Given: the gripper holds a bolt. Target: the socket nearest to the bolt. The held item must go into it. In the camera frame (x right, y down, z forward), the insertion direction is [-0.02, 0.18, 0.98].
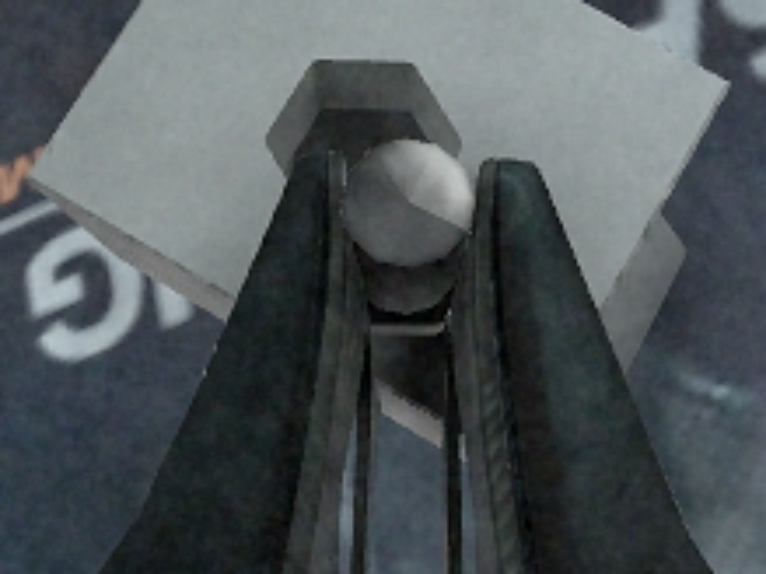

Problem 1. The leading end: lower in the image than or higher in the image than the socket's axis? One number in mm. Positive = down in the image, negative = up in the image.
12

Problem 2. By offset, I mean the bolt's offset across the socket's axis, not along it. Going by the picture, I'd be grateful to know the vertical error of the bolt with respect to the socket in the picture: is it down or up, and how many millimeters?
Down, 12 mm

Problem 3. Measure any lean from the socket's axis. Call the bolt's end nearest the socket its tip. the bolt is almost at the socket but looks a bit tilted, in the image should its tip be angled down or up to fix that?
its tip should be angled up.

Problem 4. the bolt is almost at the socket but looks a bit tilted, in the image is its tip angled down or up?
its tip is angled down.

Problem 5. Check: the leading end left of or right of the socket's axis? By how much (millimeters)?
Right, 3 mm

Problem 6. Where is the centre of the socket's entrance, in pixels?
(363,142)

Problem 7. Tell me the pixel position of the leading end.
(402,275)

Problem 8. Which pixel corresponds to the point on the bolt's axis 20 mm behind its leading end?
(409,217)

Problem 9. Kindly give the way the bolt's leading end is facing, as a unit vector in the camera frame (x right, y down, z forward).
[-0.02, 0.20, 0.98]

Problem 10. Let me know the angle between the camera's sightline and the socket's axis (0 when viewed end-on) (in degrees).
16°

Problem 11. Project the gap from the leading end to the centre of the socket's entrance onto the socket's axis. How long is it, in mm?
2 mm

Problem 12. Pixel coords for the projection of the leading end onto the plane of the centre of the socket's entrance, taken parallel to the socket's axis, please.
(402,279)
